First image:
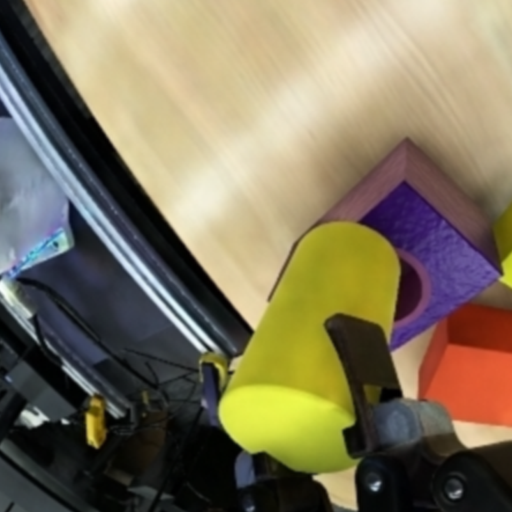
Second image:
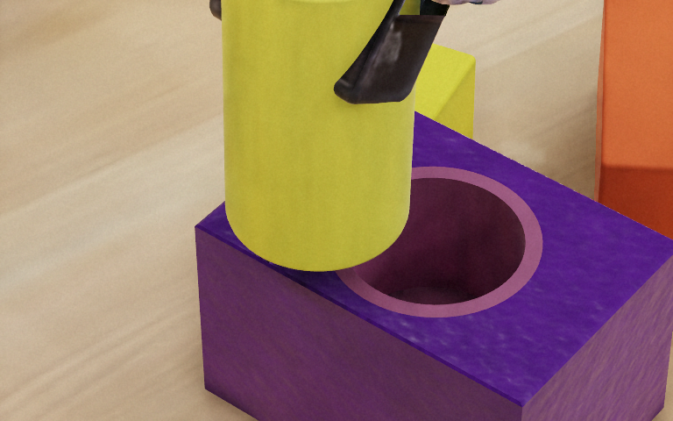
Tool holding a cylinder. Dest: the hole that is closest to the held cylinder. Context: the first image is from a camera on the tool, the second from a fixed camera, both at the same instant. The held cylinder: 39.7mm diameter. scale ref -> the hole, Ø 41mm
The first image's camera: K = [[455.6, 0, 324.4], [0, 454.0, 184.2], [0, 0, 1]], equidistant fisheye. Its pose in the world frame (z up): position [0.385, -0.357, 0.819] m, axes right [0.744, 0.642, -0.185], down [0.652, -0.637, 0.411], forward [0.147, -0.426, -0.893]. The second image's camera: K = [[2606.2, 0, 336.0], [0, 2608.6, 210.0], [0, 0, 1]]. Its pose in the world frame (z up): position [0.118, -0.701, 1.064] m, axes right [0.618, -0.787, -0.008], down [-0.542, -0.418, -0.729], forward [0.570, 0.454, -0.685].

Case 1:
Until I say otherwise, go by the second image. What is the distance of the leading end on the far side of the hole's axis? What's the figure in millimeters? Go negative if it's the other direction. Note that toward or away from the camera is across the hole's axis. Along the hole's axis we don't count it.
-11.9
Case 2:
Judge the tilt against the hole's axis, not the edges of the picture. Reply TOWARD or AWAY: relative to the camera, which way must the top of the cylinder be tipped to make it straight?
AWAY
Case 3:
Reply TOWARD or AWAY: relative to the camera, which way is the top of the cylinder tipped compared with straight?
TOWARD
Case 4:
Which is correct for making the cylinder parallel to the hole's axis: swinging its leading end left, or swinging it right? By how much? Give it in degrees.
1° right
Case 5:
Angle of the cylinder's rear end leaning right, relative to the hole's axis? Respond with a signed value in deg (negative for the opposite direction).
1
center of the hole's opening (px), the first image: (375, 290)
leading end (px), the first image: (347, 266)
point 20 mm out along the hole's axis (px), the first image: (371, 319)
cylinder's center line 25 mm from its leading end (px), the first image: (333, 309)
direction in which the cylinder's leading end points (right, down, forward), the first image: [0.22, -0.43, 0.88]
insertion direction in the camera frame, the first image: [0.18, -0.41, 0.89]
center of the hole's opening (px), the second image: (434, 239)
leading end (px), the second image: (317, 207)
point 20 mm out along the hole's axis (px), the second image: (435, 173)
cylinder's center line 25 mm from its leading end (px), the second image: (318, 122)
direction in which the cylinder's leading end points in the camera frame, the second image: [-0.02, 0.70, 0.71]
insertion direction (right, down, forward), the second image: [0.01, 0.73, 0.68]
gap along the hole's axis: 21.0 mm
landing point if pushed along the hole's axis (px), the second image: (318, 276)
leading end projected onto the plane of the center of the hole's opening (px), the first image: (354, 237)
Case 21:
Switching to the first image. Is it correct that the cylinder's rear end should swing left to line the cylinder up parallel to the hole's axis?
no
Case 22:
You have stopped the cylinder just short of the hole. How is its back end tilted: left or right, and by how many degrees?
Left, 2°
